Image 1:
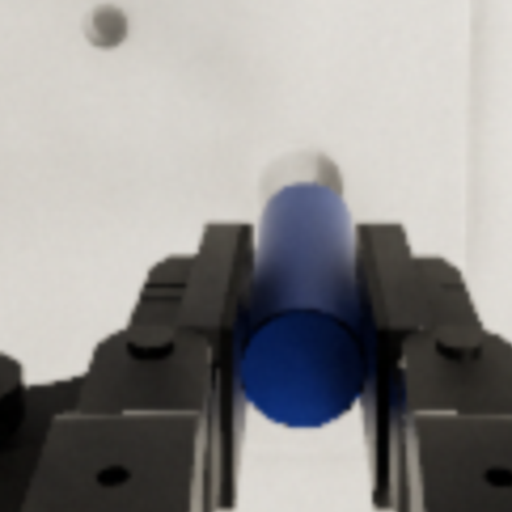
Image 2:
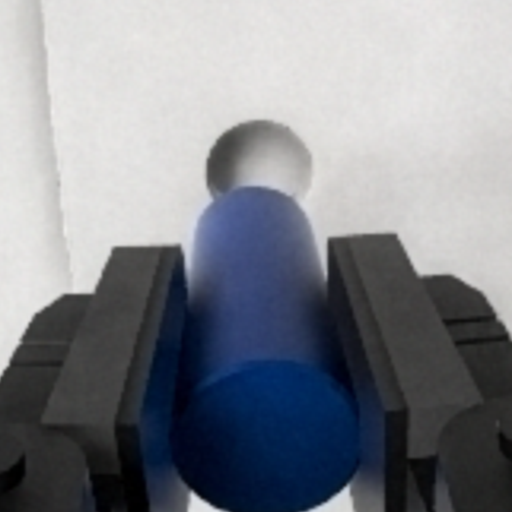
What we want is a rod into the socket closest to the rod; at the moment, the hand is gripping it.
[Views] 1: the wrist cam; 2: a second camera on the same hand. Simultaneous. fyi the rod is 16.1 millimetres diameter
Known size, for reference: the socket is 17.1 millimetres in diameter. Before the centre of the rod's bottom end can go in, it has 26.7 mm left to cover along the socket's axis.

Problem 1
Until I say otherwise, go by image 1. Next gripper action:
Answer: Shift the rod 2 mm left and 2 mm away from the camera. Then guide it straight in.
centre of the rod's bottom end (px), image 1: (306,226)
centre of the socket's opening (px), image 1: (298,188)
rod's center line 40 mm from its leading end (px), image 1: (303,336)
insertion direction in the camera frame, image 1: [0.04, -0.12, 0.99]
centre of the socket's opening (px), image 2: (259,173)
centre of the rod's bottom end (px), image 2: (253,243)
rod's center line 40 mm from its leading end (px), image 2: (264,392)
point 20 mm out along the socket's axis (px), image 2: (267,213)
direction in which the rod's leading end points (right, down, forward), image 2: [-0.08, -0.20, 0.98]
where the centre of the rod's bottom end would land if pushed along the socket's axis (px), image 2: (246,183)
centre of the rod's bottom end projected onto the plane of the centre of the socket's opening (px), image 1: (310,180)
